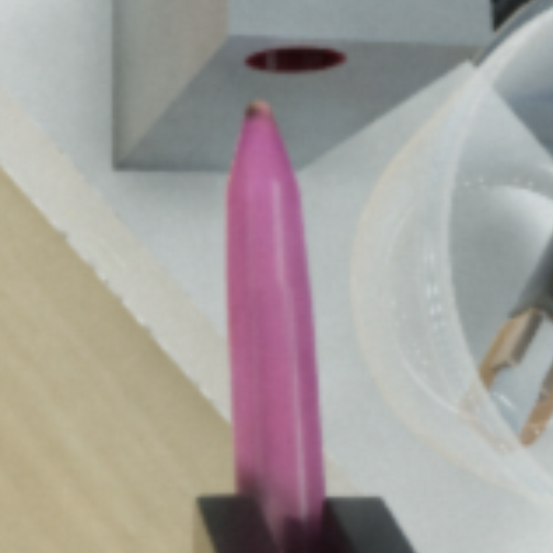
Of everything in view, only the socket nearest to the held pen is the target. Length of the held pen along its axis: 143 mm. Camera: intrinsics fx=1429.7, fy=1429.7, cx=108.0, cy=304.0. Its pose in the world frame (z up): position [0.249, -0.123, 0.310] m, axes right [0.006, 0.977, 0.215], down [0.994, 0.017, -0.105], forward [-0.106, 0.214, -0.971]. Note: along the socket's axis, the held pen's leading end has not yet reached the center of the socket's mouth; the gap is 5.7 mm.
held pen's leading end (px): [257, 103]
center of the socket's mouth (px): [295, 60]
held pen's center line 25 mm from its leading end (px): [267, 275]
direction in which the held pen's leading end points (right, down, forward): [-0.01, -0.93, 0.36]
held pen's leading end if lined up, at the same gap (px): [296, 101]
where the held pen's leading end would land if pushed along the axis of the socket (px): [256, 62]

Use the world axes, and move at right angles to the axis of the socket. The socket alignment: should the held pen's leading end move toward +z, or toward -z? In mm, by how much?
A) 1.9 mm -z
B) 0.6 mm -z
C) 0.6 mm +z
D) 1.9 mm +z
D

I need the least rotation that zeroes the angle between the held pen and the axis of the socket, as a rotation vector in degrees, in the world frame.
[0, 15, 3]

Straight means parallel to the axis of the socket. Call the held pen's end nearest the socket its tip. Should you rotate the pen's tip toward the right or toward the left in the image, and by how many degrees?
Toward the right, 2°

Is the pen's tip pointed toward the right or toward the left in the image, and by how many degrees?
Toward the left, 2°

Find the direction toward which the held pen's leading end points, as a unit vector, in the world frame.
[-0.97, 0.05, -0.25]

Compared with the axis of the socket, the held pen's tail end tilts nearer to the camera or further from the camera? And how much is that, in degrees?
15° nearer

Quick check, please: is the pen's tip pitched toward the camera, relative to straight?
No
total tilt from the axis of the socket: 15°
